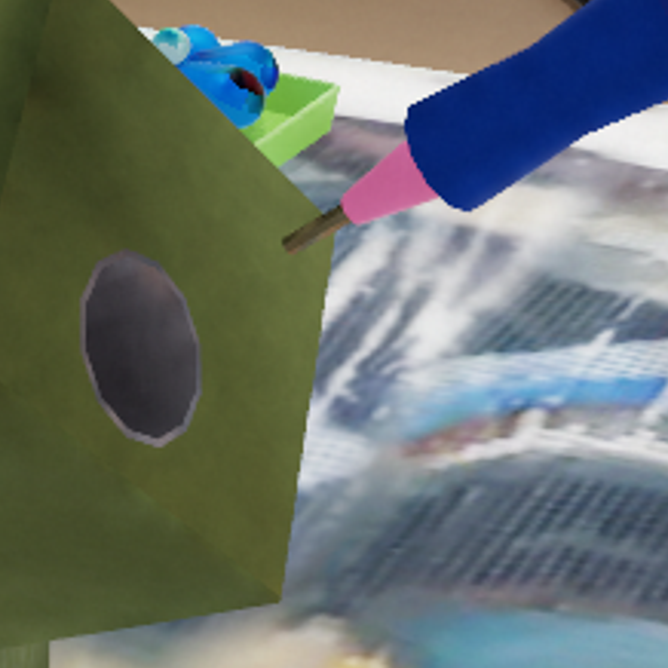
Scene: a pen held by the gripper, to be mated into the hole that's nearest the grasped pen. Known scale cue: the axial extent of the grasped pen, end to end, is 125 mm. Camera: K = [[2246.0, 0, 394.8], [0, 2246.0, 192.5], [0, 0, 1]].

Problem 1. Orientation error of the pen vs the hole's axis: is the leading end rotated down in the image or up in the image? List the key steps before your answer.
Leading end at x=289, y=245
30 mm back along its center line: x=543, y=99
If it were straight, that would be at x=578, y=171
The difference has a component of 78.1 px up in the image
At about 11.63 px/mm, that's 78.1 / 11.63 = 6.7 mm
Its tail end leans asin(6.7 / 30) = 13° that way, so its leading end points down in the image
Final answer: Down
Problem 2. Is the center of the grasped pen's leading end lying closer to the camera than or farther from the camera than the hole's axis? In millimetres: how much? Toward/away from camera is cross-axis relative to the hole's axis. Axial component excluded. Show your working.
Leading end at x=289, y=245, hole at x=142, y=347
Gap along the axis ≈ 13.4 mm
Pushed straight in, it lands at x=172, y=275
Its miss has a component of 46.3 px farther from the camera
Scale that way ≈ 6.14 px/mm
Offset = 46.3 / 6.14 = 7.5 mm
Final answer: Farther, 7.5 mm
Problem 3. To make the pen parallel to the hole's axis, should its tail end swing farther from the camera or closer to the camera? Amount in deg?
Farther, 3 degrees
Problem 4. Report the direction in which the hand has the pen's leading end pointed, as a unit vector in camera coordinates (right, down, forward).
[-0.75, 0.43, 0.50]
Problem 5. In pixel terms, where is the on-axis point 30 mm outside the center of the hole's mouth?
x=421, y=280
